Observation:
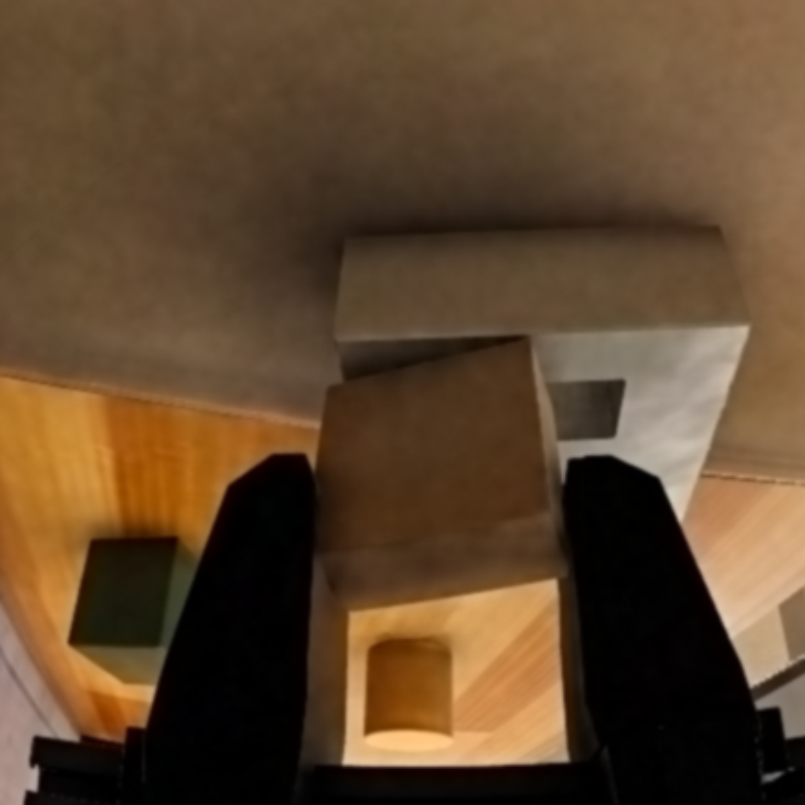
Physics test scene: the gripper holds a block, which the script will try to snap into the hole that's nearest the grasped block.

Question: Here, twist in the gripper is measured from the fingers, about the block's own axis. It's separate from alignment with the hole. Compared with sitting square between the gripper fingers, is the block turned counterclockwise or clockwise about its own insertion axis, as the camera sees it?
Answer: Counterclockwise
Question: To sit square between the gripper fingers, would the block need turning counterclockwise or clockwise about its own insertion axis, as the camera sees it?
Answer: Clockwise
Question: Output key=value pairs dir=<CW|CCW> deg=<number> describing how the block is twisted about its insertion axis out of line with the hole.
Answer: dir=CCW deg=15
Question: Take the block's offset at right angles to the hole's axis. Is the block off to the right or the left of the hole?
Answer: It's off to the left.
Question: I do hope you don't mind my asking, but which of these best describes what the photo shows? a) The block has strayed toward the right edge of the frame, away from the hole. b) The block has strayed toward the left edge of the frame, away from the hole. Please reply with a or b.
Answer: b
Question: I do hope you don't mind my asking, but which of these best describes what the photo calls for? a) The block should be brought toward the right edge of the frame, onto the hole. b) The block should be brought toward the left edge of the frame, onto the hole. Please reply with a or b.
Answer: a
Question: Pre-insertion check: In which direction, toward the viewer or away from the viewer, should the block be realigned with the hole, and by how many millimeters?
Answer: Away from the viewer, 7.7 mm
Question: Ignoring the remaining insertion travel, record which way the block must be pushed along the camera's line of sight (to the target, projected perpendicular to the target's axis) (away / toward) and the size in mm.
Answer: Away, 7.7 mm
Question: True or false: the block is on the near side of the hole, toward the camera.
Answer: True
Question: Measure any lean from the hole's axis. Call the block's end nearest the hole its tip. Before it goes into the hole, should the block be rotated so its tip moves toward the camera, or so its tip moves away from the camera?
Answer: It should be rotated so its tip moves toward the camera.
